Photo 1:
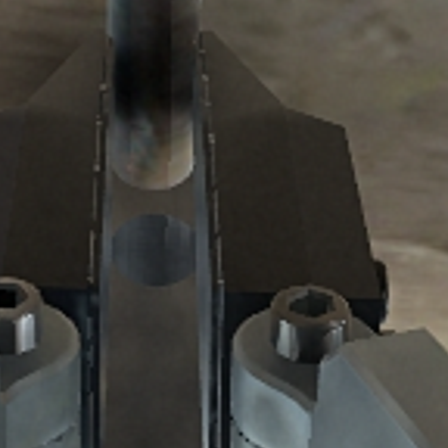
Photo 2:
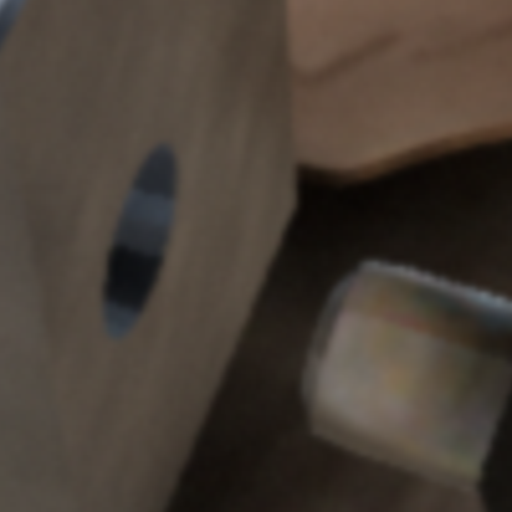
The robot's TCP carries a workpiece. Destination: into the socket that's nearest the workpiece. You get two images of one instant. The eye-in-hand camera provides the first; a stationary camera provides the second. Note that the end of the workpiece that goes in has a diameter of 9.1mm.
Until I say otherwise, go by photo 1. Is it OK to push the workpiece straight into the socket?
Not yet. Tilt the workpiece's tail end 5° toward the viewer, pivoting on its leading end. Shift the workpiece 3.6 mm toward the viewer. Then push it straight in.
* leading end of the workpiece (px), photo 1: (152, 167)
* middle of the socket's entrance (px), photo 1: (155, 249)
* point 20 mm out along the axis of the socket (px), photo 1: (157, 124)
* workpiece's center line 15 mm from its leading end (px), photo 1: (153, 60)
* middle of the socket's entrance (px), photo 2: (141, 241)
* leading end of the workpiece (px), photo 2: (321, 339)
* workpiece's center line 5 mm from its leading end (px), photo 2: (419, 373)
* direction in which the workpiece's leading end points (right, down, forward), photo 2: [-0.91, -0.29, 0.28]
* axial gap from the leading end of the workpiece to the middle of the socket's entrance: 9.3 mm
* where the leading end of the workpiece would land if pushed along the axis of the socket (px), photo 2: (143, 290)
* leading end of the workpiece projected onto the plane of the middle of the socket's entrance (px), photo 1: (151, 223)
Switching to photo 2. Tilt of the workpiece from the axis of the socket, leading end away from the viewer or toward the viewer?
toward
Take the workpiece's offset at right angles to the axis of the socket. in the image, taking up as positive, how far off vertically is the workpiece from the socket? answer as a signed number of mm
-2.3 mm
